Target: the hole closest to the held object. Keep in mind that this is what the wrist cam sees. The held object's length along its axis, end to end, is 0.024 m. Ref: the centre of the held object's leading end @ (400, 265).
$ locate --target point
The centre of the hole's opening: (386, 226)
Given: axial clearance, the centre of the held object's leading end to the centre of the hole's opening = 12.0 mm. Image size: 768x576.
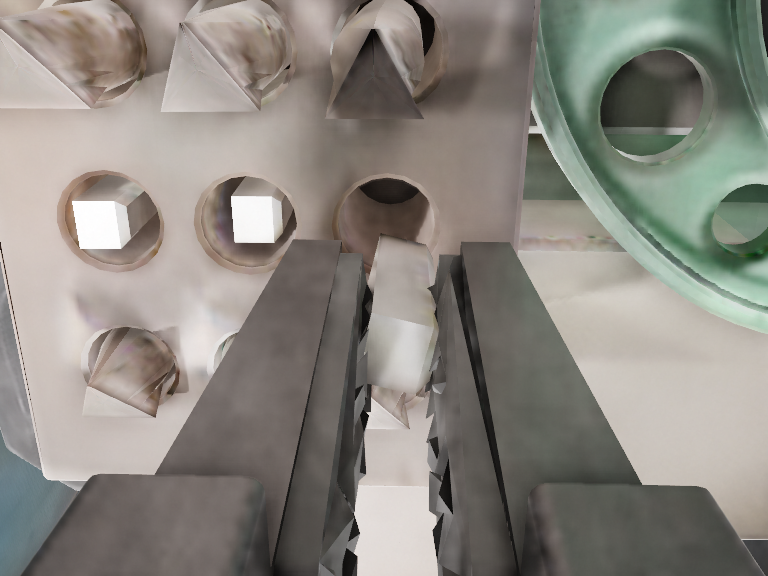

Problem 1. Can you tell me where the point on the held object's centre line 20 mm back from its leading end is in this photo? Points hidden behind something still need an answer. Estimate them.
(399, 338)
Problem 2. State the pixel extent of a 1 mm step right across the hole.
8.2
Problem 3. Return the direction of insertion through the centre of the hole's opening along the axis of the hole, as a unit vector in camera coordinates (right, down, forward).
[0.02, -0.39, 0.92]
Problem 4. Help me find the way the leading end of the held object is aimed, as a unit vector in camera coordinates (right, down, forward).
[0.03, -0.33, 0.94]
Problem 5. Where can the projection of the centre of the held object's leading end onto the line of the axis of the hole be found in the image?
(383, 261)
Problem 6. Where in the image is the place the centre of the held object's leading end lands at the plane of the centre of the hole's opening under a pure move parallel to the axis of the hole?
(401, 229)
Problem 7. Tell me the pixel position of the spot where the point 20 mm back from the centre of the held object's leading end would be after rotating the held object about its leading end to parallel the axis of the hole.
(399, 353)
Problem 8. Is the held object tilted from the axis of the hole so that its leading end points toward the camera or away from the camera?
away
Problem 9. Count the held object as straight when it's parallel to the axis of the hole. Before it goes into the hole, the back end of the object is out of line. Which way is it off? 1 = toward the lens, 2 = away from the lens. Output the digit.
1
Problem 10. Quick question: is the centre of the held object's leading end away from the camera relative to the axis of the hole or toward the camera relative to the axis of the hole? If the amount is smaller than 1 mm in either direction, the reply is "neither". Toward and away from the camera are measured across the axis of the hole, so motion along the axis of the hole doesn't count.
neither
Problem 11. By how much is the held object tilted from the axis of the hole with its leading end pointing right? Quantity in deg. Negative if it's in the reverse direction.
0
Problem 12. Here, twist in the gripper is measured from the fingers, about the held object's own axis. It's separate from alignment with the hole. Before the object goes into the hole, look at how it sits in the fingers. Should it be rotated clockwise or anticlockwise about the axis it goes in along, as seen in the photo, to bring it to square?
It should be rotated anticlockwise.
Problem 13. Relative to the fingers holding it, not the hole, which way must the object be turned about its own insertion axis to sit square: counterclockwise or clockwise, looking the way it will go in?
Counterclockwise
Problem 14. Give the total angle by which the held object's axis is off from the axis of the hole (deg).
4°
